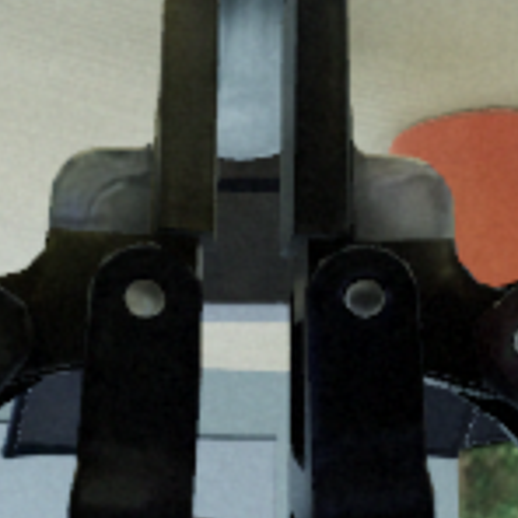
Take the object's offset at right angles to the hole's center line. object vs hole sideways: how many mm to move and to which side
5.2 mm, right

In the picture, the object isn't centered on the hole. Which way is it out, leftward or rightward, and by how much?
Leftward, 5.2 mm

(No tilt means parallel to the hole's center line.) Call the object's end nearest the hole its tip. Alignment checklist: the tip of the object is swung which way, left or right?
right

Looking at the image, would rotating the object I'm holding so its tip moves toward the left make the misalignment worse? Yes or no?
No

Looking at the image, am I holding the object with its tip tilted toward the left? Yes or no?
No
